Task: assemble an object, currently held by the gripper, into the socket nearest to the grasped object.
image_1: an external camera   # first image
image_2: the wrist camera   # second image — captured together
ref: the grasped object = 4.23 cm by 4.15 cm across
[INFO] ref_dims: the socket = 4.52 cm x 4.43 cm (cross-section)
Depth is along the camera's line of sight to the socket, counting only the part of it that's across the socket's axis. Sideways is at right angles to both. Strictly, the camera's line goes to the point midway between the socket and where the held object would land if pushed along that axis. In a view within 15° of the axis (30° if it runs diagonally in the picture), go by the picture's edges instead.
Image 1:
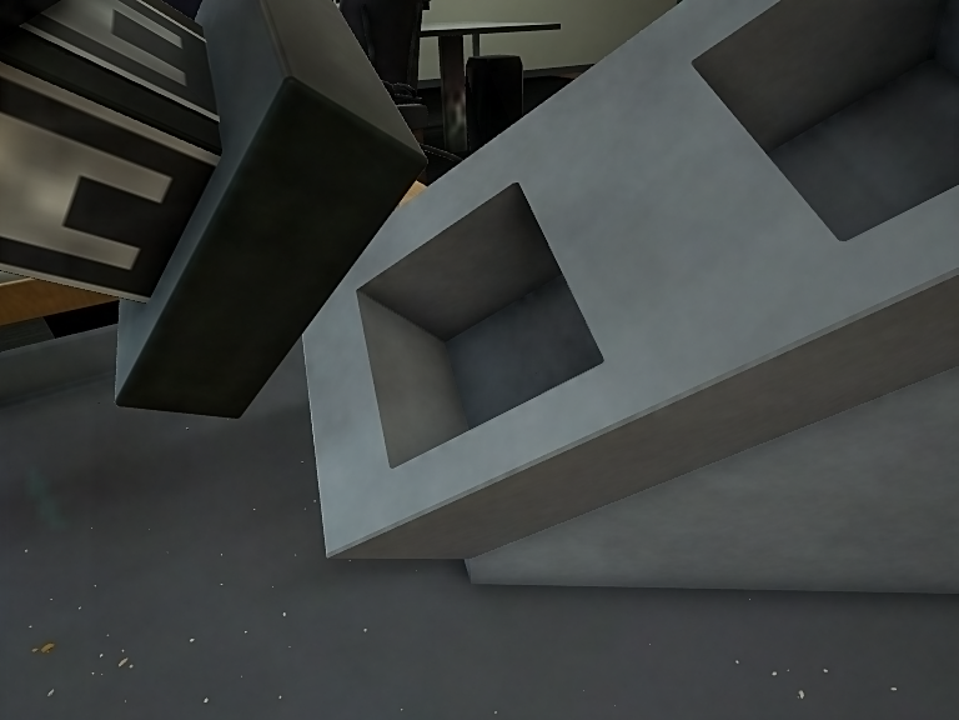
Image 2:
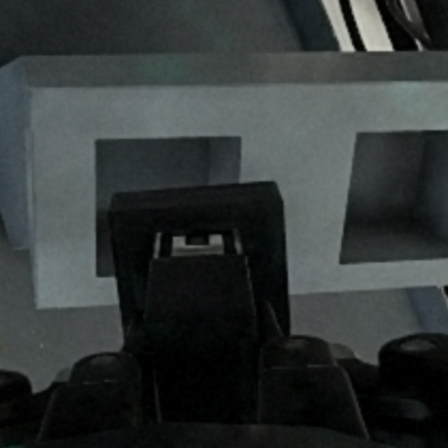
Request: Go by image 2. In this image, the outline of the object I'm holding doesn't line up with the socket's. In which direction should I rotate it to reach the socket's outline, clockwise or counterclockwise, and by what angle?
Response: Clockwise, 7°.
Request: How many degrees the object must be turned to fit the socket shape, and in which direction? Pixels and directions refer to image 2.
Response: 7° clockwise
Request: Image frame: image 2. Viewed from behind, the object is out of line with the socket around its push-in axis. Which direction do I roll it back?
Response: Clockwise
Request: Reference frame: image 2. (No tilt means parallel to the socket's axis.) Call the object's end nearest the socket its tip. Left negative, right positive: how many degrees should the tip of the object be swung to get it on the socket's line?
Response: -12°
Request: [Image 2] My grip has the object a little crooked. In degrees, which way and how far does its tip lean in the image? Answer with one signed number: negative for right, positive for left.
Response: -12°
